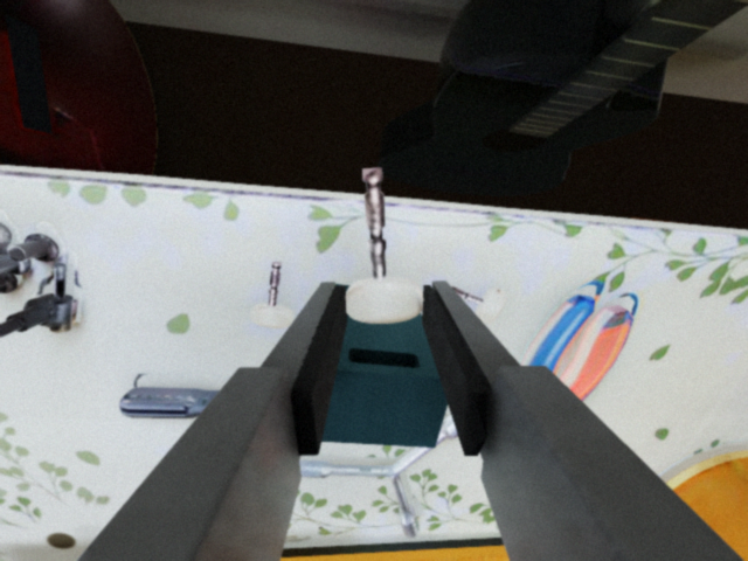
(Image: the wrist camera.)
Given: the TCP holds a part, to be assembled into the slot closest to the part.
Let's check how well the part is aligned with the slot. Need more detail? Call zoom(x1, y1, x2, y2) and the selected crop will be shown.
zoom(180, 100, 560, 480)
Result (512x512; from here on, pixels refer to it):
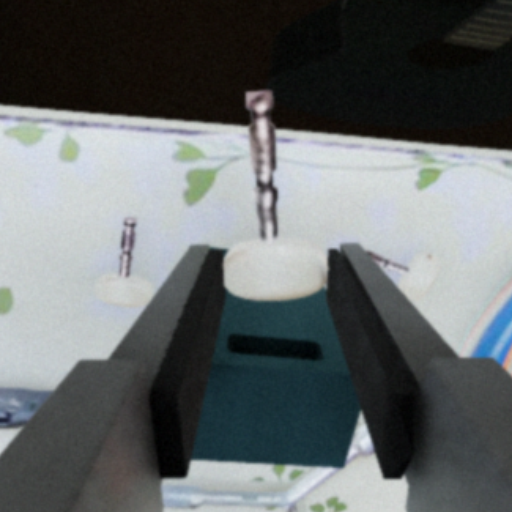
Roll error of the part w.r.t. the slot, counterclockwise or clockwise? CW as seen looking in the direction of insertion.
Clockwise
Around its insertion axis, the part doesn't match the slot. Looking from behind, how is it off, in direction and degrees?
Clockwise by 5°
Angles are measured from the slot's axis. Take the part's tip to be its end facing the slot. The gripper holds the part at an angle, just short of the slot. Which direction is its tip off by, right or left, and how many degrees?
Right, 12 degrees
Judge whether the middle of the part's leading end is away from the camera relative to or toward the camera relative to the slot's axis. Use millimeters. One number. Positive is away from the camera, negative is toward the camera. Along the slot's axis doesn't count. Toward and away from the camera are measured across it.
-8.2
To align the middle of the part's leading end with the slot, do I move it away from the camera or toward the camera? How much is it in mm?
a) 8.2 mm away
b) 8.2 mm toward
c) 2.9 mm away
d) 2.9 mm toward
a
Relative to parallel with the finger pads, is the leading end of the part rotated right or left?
Right
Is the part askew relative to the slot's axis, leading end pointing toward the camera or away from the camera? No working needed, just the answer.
Away
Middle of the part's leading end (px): (277, 296)
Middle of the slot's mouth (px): (275, 346)
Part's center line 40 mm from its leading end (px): (265, 112)
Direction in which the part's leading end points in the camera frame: [0.07, 0.94, 0.34]
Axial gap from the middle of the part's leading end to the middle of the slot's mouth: 18.9 mm
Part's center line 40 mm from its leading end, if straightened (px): (309, 114)
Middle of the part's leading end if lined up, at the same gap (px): (287, 283)
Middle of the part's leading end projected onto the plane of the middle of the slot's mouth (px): (264, 364)
